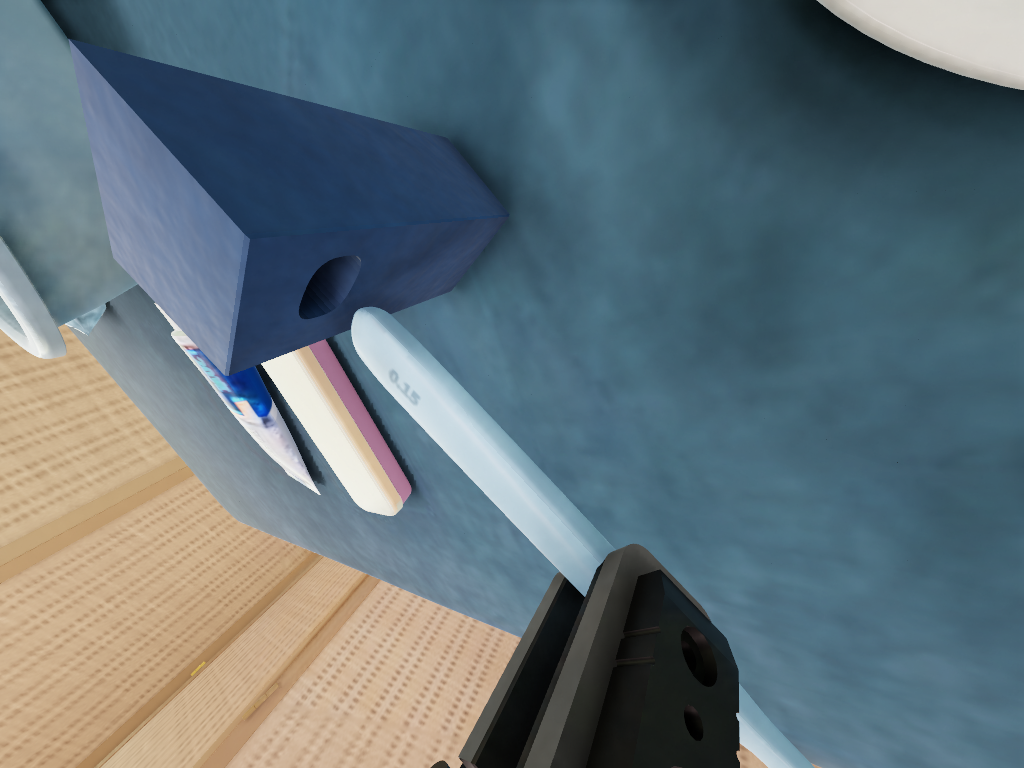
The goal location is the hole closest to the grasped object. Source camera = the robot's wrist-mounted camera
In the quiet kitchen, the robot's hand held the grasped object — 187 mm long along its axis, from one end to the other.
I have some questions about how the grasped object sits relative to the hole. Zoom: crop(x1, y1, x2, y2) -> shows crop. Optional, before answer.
crop(200, 220, 450, 470)
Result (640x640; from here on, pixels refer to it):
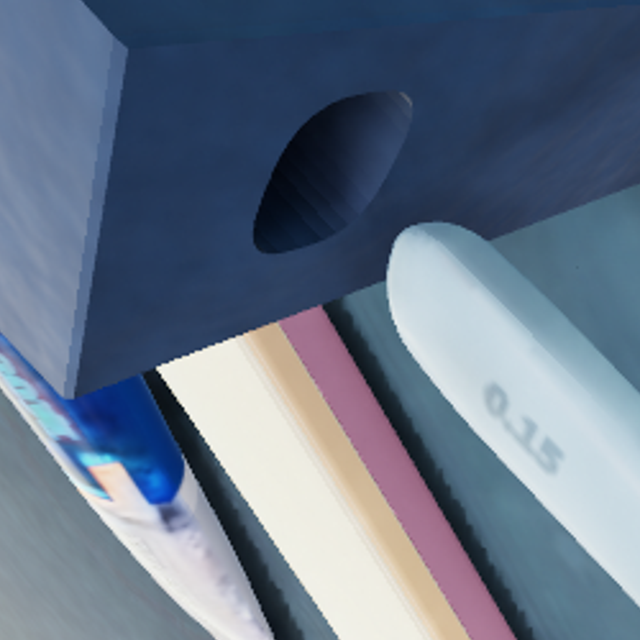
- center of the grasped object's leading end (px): (400, 244)
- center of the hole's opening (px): (333, 176)
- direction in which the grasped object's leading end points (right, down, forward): [-0.69, -0.71, 0.14]
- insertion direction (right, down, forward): [-0.65, -0.76, -0.07]
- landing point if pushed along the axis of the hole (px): (369, 209)
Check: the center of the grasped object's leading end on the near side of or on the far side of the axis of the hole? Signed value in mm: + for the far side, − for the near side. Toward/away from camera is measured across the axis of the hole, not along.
9.0
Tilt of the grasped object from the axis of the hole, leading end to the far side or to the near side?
far side
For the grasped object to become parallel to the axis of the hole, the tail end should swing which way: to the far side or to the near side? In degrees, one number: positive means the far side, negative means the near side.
12.7
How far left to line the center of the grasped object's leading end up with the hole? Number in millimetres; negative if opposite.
0.5
